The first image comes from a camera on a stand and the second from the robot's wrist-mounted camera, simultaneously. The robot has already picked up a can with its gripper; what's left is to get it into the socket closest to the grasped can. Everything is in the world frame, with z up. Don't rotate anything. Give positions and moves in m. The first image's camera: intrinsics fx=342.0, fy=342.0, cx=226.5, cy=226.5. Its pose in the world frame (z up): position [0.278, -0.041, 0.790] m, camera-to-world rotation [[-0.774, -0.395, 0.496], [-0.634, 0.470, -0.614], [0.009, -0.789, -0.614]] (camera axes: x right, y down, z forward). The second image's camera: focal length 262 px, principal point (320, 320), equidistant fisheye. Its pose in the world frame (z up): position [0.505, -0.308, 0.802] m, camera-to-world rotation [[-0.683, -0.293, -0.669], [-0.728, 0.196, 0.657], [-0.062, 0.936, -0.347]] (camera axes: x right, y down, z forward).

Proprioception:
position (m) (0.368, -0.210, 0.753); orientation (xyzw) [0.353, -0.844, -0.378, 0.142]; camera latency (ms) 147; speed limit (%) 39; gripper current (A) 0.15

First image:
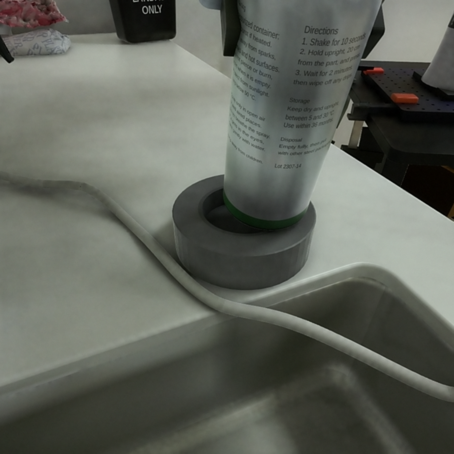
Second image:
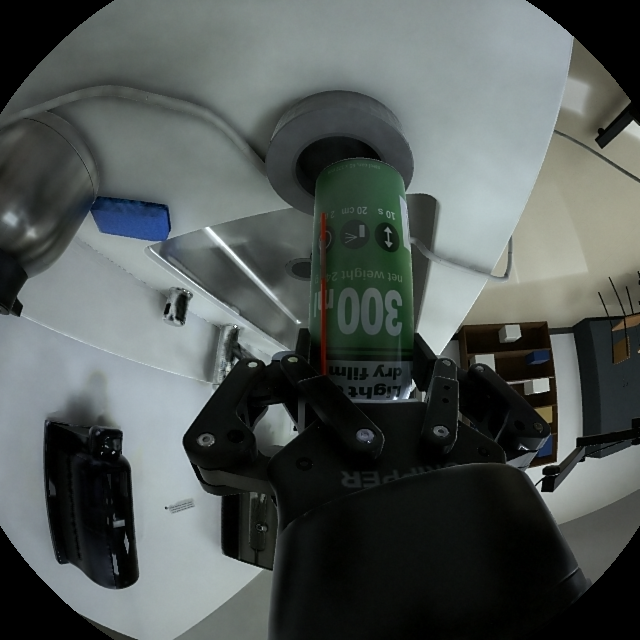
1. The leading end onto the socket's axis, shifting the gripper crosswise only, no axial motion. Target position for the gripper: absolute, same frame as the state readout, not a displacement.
(0.381, -0.201, 0.753)
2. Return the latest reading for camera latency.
147 ms
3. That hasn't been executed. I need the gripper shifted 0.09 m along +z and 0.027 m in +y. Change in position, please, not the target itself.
(0.000, 0.027, 0.090)
